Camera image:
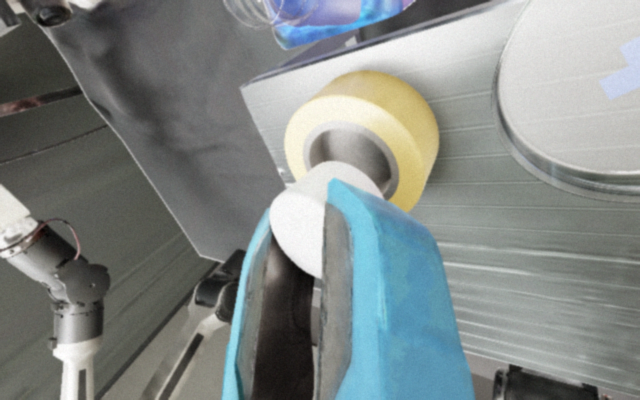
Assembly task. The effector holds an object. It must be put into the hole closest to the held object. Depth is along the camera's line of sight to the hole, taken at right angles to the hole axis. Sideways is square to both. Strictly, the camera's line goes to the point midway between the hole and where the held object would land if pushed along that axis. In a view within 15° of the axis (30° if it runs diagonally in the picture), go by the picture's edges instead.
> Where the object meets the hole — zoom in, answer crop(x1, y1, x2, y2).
crop(280, 120, 500, 340)
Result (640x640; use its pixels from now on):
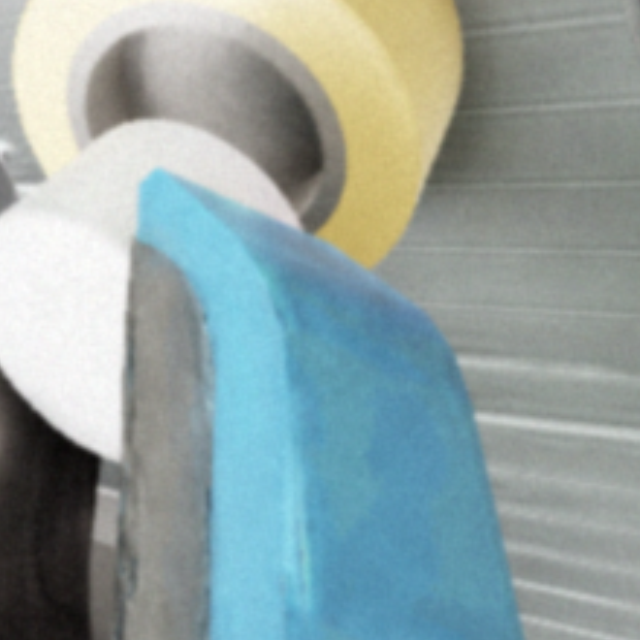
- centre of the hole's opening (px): [197, 140]
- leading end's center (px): [187, 248]
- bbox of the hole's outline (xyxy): [85, 24, 322, 240]
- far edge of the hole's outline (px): [151, 213]
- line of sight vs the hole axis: 42°
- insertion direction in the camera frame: [0.45, -0.62, 0.65]
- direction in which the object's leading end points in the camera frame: [0.58, -0.48, 0.66]
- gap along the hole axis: 26 mm
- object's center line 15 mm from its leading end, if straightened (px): [142, 319]
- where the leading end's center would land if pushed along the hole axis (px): [251, 147]
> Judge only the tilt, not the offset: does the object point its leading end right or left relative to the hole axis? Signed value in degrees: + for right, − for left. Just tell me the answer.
11
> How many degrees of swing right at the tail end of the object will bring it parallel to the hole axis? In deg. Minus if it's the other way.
11
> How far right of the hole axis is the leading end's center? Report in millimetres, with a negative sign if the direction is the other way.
8
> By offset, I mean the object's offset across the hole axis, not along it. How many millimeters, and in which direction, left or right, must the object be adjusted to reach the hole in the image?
8 mm, left
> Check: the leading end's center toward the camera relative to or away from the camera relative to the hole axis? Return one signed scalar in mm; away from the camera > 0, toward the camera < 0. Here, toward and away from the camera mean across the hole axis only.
-5
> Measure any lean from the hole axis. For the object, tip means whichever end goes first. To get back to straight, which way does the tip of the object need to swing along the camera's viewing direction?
Toward the camera
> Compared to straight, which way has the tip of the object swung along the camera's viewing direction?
Away from the camera
